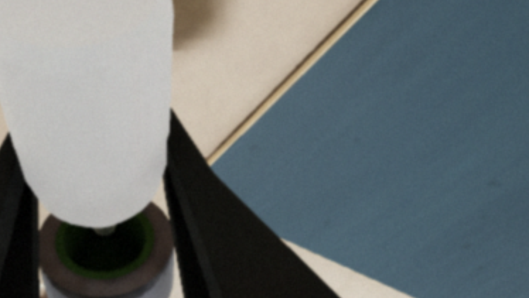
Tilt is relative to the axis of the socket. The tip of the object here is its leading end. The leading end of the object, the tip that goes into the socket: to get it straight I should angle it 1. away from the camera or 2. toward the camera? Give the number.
2

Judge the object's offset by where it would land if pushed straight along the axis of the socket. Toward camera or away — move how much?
4.2 mm toward the camera.

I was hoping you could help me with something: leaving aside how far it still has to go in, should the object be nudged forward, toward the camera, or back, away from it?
forward

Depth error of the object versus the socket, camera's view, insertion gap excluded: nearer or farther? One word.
farther
